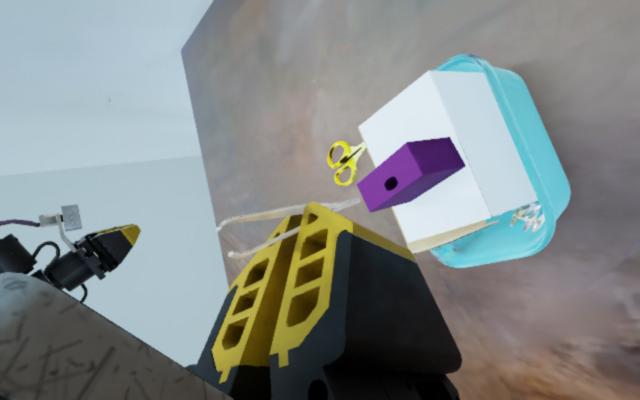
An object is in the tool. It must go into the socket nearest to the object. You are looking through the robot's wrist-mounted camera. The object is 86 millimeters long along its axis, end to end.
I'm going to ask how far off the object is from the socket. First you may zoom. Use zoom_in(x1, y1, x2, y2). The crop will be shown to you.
zoom_in(300, 110, 430, 240)
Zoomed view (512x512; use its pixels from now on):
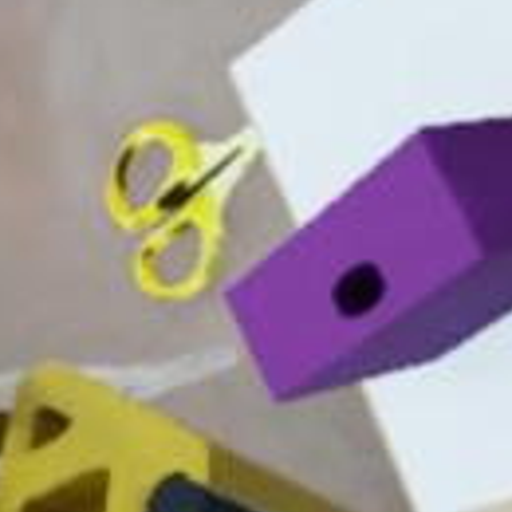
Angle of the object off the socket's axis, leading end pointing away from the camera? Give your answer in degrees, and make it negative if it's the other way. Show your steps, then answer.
If it were straight, the object would be seen about 48° from end-on
It's seen about 28° from end-on
Its rear end leans 48 - 28 = 20° nearer to the camera, so its leading end points further from the camera
Answer: +20
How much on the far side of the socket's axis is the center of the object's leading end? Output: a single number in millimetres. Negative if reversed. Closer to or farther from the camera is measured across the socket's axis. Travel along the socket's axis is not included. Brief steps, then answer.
Leading end at (227, 357), socket at (358, 290)
Gap along the axis ≈ 26.2 mm
Pushed straight in, it lands at (368, 324)
Its miss has a component of 2.4 px nearer to the camera
Scale that way ≈ 5.51 px/mm
Offset = 2.4 / 5.51 = 0.4 mm
Answer: -0.4
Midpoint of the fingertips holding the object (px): (45, 402)
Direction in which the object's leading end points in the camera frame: [0.54, -0.14, 0.83]
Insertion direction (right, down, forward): [0.79, -0.17, 0.58]
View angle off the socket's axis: 43 degrees
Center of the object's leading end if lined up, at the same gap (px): (216, 321)
